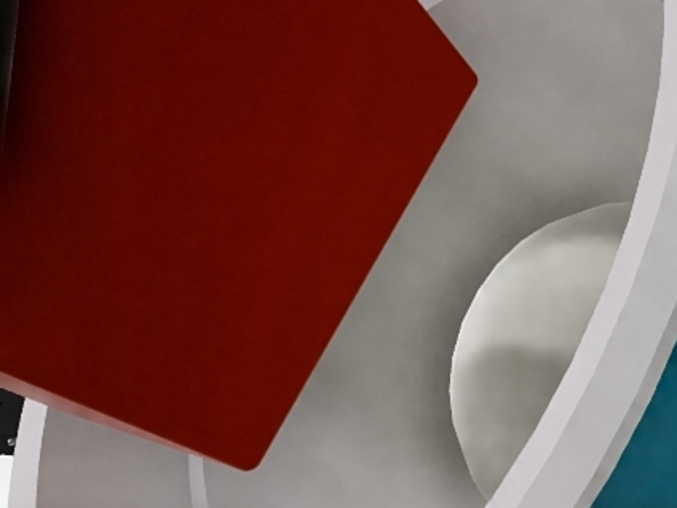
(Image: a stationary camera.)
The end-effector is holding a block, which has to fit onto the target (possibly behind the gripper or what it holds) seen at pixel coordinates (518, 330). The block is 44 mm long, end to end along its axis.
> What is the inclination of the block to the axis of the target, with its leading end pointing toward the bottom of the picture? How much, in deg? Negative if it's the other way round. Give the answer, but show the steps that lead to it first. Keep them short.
Leading end at x=264, y=254
20 mm back along its center line: x=70, y=119
If it were straight, that would be at x=41, y=163
The difference has a component of 51.7 px toward the top of the picture
At about 11.53 px/mm, that's 51.7 / 11.53 = 4.5 mm
Its back end leans asin(4.5 / 20) = 13° that way, so its leading end points toward the bottom of the picture
Answer: 13

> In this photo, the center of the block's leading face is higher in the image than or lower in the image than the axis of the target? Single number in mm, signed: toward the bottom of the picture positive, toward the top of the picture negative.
3.9

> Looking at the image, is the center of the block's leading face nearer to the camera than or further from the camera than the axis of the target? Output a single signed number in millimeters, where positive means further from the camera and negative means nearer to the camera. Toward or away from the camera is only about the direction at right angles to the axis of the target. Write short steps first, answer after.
Leading end at x=264, y=254, target at x=518, y=330
Gap along the axis ≈ 35.4 mm
Pushed straight on, it lands at x=487, y=346
Its miss has a component of 21.5 px further from the camera
Scale that way ≈ 4.6 px/mm
Offset = 21.5 / 4.6 = 4.7 mm
Answer: 4.7
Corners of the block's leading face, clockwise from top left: x=268, y=134, x=485, y=78, x=258, y=477, x=65, y=413
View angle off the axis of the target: 46°
